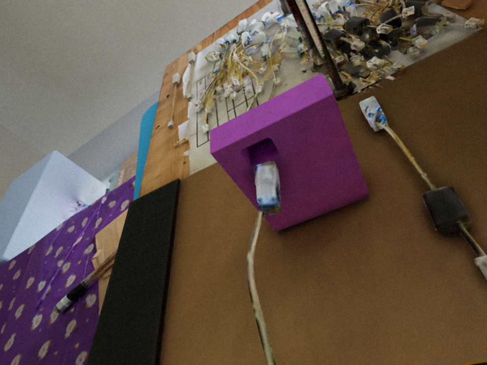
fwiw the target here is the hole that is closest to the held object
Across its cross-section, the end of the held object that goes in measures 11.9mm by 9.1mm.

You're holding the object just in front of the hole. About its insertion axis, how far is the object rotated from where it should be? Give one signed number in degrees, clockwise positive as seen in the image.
+7.2°
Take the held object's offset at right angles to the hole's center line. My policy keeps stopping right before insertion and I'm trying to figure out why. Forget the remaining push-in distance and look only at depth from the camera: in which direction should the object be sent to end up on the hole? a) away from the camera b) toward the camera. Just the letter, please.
b
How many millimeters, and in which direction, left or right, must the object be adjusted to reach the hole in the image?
1.5 mm, left
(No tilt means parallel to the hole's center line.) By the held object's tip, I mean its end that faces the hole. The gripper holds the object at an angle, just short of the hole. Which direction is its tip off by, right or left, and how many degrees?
Right, 2.9 degrees
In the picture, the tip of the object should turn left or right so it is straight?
left
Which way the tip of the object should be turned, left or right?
It should be turned to the left.
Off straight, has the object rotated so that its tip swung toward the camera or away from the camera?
Toward the camera
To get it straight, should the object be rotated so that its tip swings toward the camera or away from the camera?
Away from the camera
